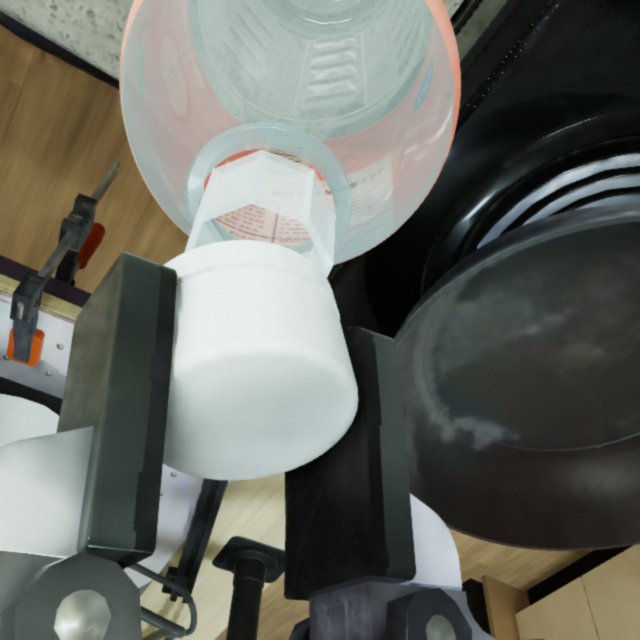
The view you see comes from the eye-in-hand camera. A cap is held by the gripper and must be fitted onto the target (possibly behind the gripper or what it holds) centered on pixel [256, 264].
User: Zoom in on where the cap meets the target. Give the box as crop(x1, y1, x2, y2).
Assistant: crop(50, 150, 400, 500)
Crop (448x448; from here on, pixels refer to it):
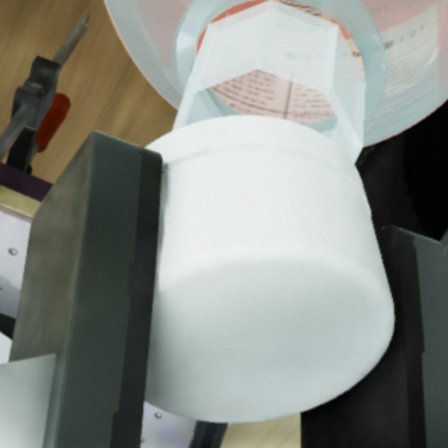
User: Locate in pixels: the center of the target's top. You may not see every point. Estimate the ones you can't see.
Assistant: (264, 146)
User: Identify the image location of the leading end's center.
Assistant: (239, 215)
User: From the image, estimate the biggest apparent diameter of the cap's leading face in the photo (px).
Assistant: 257
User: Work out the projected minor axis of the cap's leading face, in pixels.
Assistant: 184
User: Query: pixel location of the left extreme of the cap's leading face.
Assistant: (106, 208)
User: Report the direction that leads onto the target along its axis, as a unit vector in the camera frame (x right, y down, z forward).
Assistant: [0.04, -0.63, 0.78]
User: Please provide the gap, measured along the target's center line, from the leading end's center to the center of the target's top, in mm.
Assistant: 12.7
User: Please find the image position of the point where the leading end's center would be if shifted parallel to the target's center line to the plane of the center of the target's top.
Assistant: (251, 155)
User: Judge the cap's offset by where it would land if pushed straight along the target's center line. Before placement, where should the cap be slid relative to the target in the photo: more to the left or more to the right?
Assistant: It should be slid more to the right.
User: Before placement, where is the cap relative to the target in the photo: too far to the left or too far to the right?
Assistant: It's too far to the left.
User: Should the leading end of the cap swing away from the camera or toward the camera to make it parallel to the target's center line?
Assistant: away
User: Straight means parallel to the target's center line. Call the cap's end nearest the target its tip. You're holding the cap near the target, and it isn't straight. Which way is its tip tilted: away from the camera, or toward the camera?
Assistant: toward
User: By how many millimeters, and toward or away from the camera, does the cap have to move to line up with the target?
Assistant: 1.9 mm toward the camera.
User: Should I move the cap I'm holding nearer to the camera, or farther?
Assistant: I should move it nearer.
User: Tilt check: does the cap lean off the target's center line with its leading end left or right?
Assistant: left
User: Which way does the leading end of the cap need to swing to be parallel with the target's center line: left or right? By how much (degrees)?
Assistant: 13.0 degrees right
